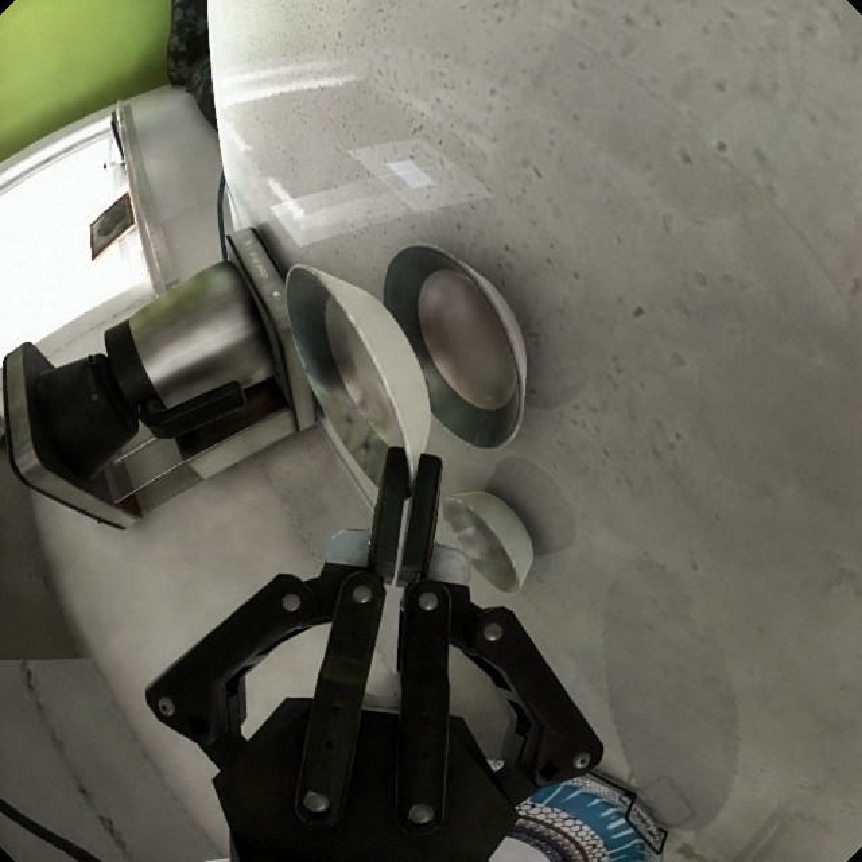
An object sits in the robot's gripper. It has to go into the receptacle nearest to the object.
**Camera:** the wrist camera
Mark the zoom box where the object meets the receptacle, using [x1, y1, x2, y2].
[280, 170, 690, 580]
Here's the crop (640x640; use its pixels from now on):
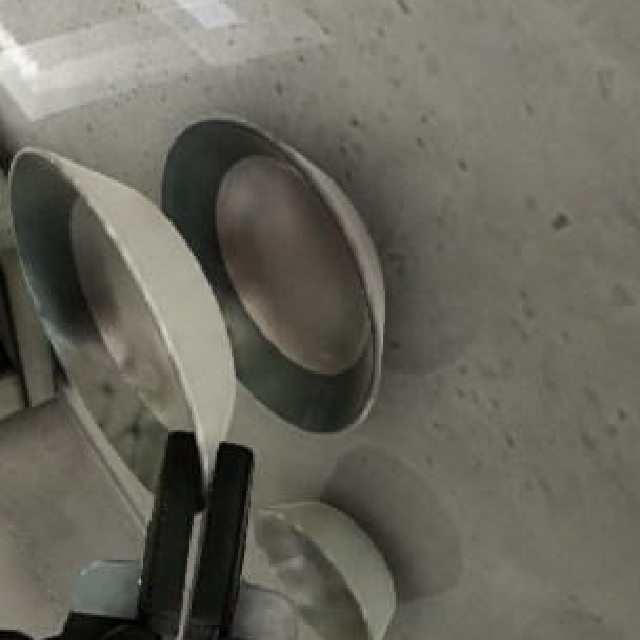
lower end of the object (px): (167, 304)
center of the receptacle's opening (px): (252, 283)
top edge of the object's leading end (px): (116, 195)
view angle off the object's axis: 68.8°
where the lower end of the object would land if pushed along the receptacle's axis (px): (258, 262)
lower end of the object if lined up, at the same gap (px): (164, 325)
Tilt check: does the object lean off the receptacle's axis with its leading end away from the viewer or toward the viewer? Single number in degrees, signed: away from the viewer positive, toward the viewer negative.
0.2
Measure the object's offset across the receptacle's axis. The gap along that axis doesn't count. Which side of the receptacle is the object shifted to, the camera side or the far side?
The camera side, 8 mm.
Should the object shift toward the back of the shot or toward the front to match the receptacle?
Toward the back
